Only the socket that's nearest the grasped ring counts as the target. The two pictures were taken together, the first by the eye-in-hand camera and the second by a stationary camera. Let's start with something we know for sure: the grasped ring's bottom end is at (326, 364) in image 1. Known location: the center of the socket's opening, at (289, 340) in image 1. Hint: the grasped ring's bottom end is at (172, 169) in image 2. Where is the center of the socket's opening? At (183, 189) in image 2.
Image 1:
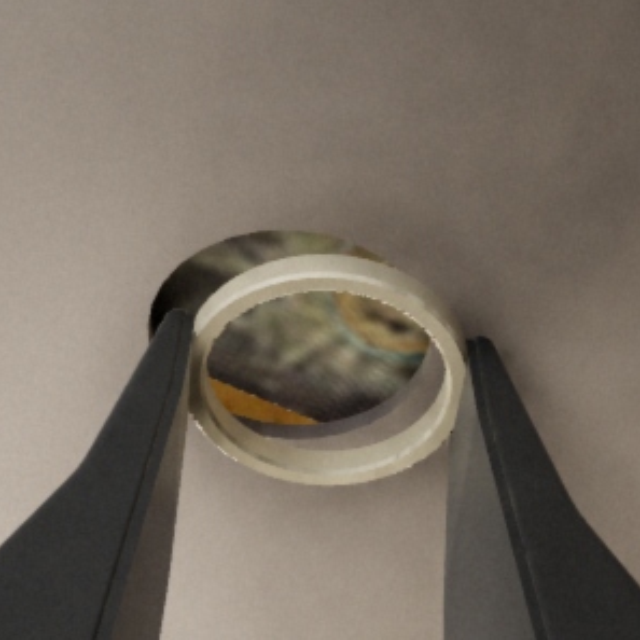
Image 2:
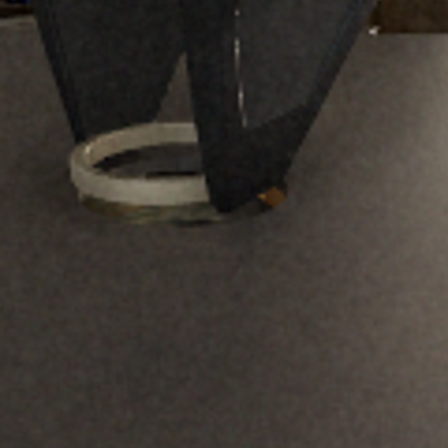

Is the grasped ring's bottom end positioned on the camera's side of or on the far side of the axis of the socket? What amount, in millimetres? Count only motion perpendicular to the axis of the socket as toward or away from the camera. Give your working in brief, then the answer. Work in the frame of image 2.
Image 2: leading end at (172, 169), socket at (183, 189)
Image 1: leading end at (326, 364), socket at (289, 340)
Let g be the gap along the axis, d the offset away from image 2's camera, and s the offset to the right in image 2
s ≈ -1.5 mm
In image 2 it looks 3.0 mm out along the axis: 0.94 g + 0.33 d = 3.0
In image 1 it looks 4.1 mm across the axis (right is positive): 0.76 d - 0.65 s = 4.1
Solving: g = 1.7 mm, d = 4.1 mm
=> far side, 4.1 mm
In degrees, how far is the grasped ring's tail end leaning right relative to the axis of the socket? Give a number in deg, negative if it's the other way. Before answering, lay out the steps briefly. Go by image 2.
Leading end at (172, 169)
10 mm back along its center line: (169, 104)
If it were straight, that would be at (171, 104)
The difference has a component of 1.9 px left
At about 6.85 px/mm, that's 1.9 / 6.85 = 0.3 mm
Its tail end leans asin(0.3 / 10) = 2° that way, so its leading end points right
=> -2
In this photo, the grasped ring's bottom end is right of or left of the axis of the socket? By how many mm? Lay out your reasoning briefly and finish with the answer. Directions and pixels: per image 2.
Leading end at (172, 169), socket at (183, 189)
Gap along the axis ≈ 1.7 mm
Pushed straight in, it lands at (173, 180)
Its miss has a component of 10.4 px left
Scale that way ≈ 6.75 px/mm
Offset = 10.4 / 6.75 = 1.5 mm
=> left, 1.5 mm
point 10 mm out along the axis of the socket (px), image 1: (284, 409)
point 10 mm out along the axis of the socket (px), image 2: (182, 122)
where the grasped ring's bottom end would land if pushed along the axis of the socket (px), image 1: (326, 353)
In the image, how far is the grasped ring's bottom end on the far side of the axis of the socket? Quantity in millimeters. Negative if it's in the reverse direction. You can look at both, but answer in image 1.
1.5
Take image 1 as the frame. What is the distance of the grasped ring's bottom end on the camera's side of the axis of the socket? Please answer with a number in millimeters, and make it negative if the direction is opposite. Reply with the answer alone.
-1.5
